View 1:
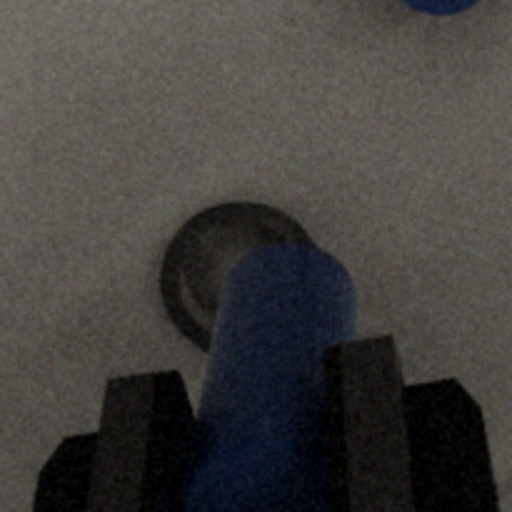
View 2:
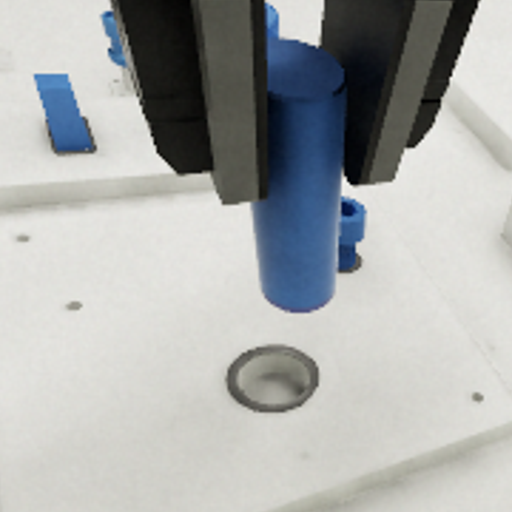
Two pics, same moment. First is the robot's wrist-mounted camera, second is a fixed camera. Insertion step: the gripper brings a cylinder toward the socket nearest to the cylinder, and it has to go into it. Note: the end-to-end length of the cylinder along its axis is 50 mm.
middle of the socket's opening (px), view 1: (242, 282)
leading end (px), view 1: (289, 302)
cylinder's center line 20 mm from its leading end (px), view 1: (282, 374)
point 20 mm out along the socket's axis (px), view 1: (234, 323)
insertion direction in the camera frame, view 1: [0.14, -0.24, 0.96]
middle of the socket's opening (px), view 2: (274, 377)
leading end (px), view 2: (298, 286)
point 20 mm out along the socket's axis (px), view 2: (269, 319)
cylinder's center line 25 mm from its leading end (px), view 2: (297, 198)
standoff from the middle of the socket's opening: 25 mm
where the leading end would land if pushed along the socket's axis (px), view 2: (300, 361)
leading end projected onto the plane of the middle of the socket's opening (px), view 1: (293, 251)
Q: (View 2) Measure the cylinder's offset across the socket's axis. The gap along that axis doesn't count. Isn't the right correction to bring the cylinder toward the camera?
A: Yes
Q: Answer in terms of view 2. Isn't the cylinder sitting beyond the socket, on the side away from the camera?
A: Yes
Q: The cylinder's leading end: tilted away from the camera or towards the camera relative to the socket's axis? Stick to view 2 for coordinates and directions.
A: away
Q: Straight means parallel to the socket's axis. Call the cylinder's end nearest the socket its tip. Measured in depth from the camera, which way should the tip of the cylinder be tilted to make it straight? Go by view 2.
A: Toward the camera
